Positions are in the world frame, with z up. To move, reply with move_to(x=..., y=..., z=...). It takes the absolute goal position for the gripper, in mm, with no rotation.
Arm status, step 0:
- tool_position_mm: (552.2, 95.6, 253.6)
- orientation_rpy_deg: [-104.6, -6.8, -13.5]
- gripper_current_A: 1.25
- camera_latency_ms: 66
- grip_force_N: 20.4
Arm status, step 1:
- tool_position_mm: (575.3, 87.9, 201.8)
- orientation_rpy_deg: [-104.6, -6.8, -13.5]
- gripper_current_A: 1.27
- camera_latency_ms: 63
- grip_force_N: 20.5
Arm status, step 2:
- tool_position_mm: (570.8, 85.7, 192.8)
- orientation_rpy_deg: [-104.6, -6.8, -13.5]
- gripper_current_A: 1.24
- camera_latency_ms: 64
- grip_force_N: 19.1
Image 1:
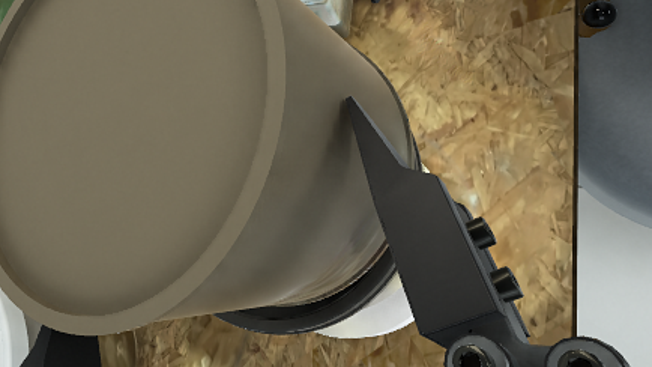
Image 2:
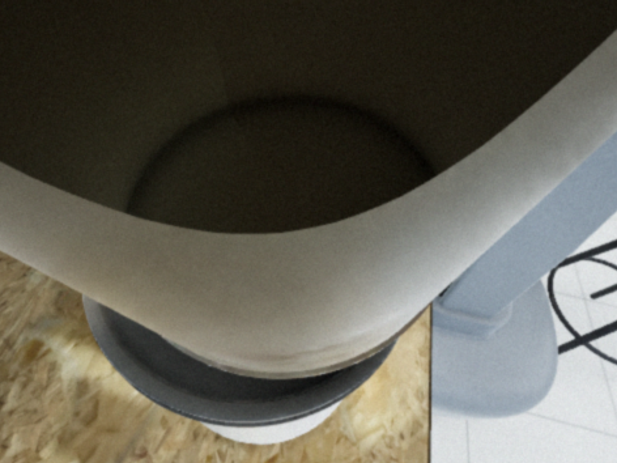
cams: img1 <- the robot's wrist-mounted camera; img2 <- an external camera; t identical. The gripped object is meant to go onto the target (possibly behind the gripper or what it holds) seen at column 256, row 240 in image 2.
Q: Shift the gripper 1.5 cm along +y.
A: move_to(x=570.8, y=100.7, z=192.8)

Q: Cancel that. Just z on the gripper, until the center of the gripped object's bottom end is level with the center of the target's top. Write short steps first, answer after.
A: Now at (570.8, 85.7, 192.8)
Move by (0.0, 0.0, -17.9)
x: 570.8 + 0.0 = 570.8
y: 85.7 + 0.0 = 85.7
z: 192.8 - 17.9 = 174.9
=> move_to(x=570.8, y=85.7, z=174.9)

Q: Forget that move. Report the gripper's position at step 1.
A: (575.3, 87.9, 201.8)
